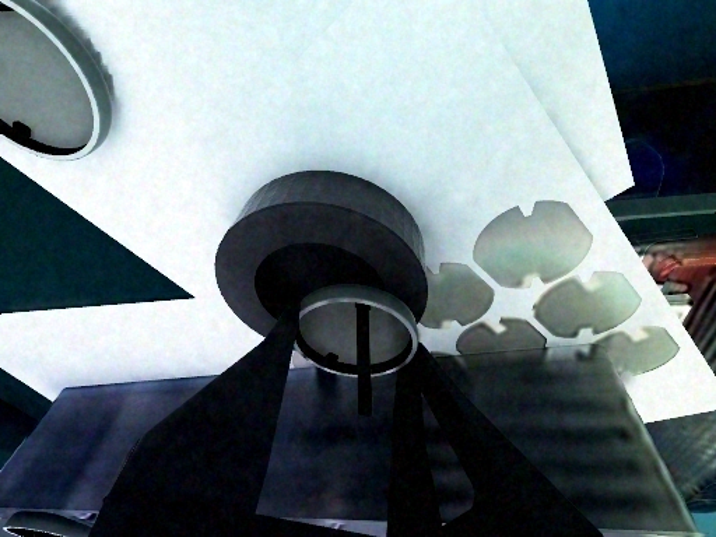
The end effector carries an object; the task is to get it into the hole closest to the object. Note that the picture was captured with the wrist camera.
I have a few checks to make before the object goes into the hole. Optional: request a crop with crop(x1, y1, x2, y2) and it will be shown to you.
crop(180, 120, 520, 460)
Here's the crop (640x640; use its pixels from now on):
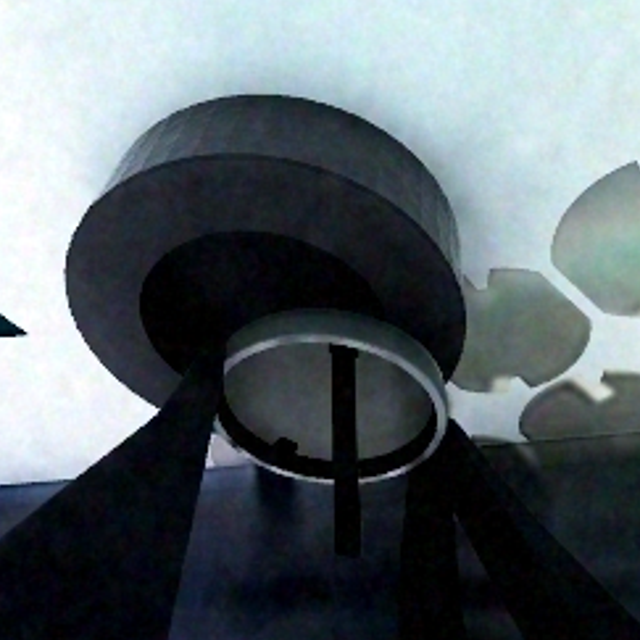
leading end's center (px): (329, 383)
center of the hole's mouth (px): (263, 330)
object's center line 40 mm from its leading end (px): (304, 575)
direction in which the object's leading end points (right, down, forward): [0.10, -0.66, 0.74]
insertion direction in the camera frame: [0.10, -0.65, 0.75]
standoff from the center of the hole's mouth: 2.7 mm
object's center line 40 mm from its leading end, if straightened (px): (304, 574)
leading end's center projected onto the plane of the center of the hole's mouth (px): (330, 373)
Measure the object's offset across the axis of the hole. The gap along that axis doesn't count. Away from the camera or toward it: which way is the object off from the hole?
away
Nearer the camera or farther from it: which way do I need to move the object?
Nearer the camera.
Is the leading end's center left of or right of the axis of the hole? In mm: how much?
right, 15.2 mm
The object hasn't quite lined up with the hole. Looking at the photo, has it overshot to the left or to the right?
It has overshot to the right.
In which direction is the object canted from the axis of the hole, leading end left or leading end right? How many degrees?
left, 0.1 degrees
